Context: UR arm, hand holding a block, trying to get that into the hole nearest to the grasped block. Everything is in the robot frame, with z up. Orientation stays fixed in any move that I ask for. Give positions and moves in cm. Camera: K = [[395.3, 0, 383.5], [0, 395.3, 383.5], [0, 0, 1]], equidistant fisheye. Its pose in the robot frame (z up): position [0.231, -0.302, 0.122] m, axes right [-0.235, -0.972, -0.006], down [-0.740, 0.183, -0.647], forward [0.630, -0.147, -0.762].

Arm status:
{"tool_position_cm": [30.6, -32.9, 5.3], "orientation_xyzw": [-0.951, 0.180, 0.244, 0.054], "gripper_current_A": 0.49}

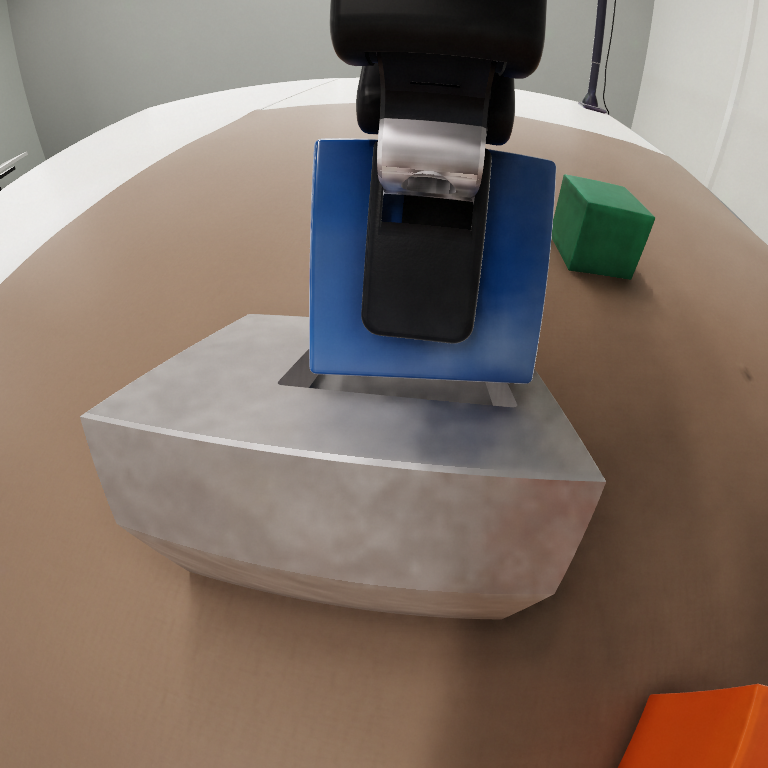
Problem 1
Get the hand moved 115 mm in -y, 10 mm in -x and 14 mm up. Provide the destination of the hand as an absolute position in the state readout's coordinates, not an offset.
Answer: [29.6, -44.4, 6.7]
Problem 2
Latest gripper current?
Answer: 0.49 A
